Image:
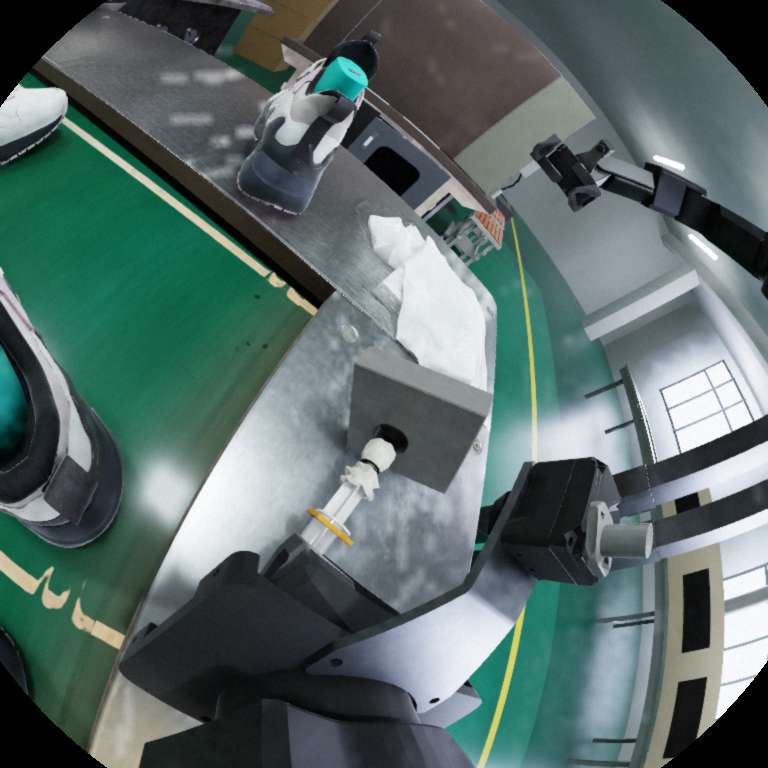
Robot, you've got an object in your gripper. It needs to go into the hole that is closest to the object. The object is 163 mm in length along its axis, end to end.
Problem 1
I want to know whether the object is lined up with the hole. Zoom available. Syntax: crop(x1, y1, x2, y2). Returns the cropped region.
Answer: crop(310, 410, 440, 540)
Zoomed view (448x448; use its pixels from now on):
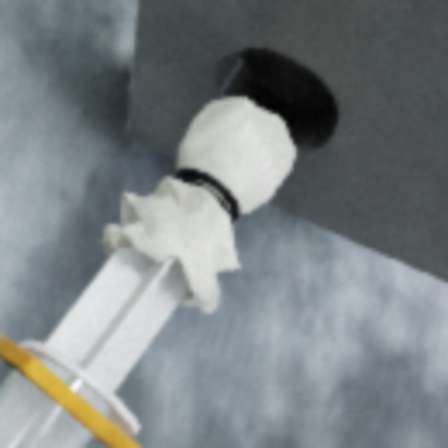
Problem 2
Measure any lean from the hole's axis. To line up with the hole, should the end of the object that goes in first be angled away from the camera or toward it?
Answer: away
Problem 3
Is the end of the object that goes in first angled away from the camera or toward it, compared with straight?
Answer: toward
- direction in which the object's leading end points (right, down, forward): [0.51, -0.61, 0.60]
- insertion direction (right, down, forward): [0.42, -0.56, 0.71]
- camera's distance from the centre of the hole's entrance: 20.4 cm
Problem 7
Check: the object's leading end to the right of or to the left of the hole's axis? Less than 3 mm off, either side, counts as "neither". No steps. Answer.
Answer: neither
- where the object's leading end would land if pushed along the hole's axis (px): (270, 108)
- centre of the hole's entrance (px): (276, 100)
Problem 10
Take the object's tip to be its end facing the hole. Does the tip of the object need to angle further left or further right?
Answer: Further left
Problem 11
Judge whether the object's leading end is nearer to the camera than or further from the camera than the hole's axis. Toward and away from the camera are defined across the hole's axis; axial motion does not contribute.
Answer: further
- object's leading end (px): (263, 119)
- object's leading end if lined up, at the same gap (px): (269, 112)
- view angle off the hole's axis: 52.0°
